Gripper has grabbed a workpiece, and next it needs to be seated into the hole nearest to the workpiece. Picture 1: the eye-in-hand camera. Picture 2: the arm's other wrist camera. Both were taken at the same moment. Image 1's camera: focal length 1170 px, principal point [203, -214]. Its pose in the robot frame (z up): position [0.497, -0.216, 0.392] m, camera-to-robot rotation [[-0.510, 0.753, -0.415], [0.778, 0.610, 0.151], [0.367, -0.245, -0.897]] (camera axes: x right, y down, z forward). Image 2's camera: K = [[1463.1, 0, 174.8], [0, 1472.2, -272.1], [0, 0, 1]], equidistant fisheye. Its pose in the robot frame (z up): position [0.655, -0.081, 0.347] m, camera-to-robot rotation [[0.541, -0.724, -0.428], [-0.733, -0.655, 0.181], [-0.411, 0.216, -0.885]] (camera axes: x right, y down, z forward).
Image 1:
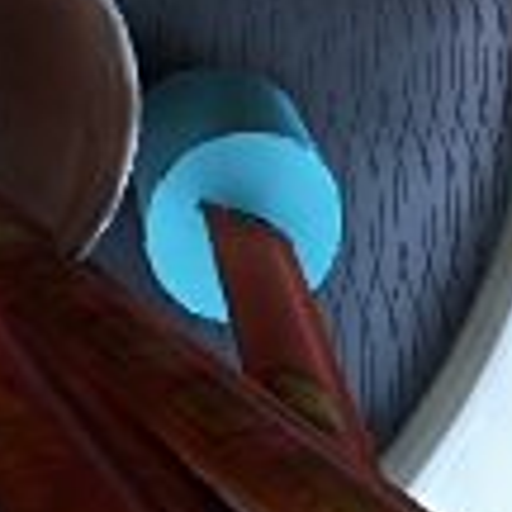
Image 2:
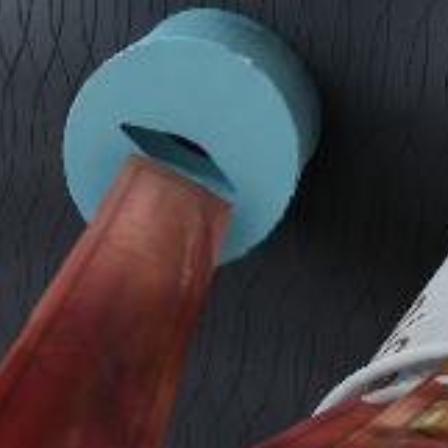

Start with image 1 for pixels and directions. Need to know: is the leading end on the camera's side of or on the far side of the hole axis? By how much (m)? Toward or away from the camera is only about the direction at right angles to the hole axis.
camera's side, 0.0047 m
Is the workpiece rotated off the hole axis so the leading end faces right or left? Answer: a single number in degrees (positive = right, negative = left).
0
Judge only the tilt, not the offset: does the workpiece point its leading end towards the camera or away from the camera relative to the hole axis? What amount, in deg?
away, 5 degrees
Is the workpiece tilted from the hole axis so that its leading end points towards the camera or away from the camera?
away
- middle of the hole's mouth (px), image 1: [244, 227]
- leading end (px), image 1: [241, 214]
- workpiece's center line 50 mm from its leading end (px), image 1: [268, 298]
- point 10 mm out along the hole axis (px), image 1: [250, 245]
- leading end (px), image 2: [182, 177]
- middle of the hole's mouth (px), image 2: [179, 156]
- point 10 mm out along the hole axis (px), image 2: [173, 164]
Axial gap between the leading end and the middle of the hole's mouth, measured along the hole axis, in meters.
Hard to tell from this far: about 0.0000 to 0.0150 m. A closer look would help.
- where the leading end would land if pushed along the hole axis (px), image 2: [183, 176]
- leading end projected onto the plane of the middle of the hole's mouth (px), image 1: [240, 211]
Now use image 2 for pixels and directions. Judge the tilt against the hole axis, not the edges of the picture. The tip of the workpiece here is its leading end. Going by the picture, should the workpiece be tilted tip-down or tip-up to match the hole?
tip-down
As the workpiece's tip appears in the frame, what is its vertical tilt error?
Tip tilted up
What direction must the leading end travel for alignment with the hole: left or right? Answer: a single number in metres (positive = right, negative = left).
-0.0009
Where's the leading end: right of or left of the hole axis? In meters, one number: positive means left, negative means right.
-0.0009
